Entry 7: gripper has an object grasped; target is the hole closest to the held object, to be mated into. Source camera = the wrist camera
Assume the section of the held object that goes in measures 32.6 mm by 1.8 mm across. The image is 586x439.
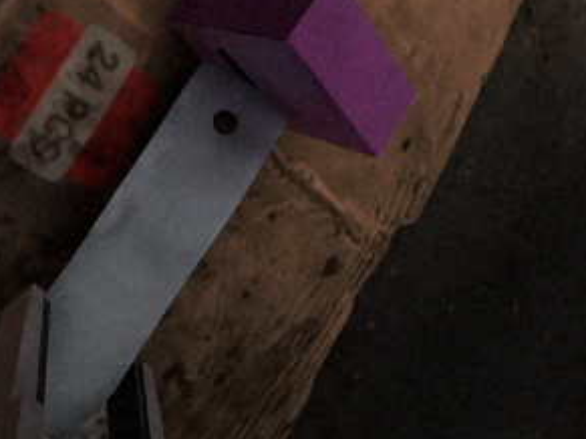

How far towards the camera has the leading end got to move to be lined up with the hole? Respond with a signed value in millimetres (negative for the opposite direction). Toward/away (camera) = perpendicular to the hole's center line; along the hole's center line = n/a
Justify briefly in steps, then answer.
Leading end at (251, 85), hole at (250, 84)
Gap along the axis ≈ 1.0 mm
Pushed straight in, it lands at (253, 83)
Its miss has a component of 2.3 px towards the camera
Scale that way ≈ 0.95 px/mm
Offset = 2.3 / 0.95 = 2.4 mm
Final answer: -2.4
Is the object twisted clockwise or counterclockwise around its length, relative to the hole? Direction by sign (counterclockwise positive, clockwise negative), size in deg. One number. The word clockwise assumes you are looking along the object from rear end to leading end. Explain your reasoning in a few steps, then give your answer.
Across its leading end, its midline runs from (222, 64) to (280, 106)
Matched to the hole, that would run from (232, 62) to (268, 107)
So it's rolled about 33° counterclockwise
Final answer: 33
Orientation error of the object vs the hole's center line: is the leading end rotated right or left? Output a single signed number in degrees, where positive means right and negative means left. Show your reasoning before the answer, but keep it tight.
Leading end at (251, 85)
50 mm back along its center line: (162, 219)
If it were straight, that would be at (158, 218)
The difference has a component of 3.6 px right
At about 3.42 px/mm, that's 3.6 / 3.42 = 1.1 mm
Its rear end leans asin(1.1 / 50) = 1° that way, so its leading end points left
Final answer: -1
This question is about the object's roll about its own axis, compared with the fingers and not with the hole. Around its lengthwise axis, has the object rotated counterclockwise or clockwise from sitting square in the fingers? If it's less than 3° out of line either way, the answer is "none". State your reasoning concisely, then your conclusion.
Across its leading end, its midline runs from (222, 64) to (280, 106)
Square in the fingers, that would run from (226, 62) to (274, 108)
So it's rolled about 19° counterclockwise
Final answer: counterclockwise
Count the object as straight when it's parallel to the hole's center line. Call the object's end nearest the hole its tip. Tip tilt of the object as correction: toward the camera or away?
As correction, the tip should be tilted 5° toward the camera.
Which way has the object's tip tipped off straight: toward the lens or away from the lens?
Away from the lens, by 5°.
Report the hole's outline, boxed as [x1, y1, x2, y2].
[214, 47, 284, 118]
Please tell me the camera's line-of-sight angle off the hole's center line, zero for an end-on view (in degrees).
73
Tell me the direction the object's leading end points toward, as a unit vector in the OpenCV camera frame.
[0.53, -0.78, 0.33]
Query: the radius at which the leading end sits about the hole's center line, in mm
2.4
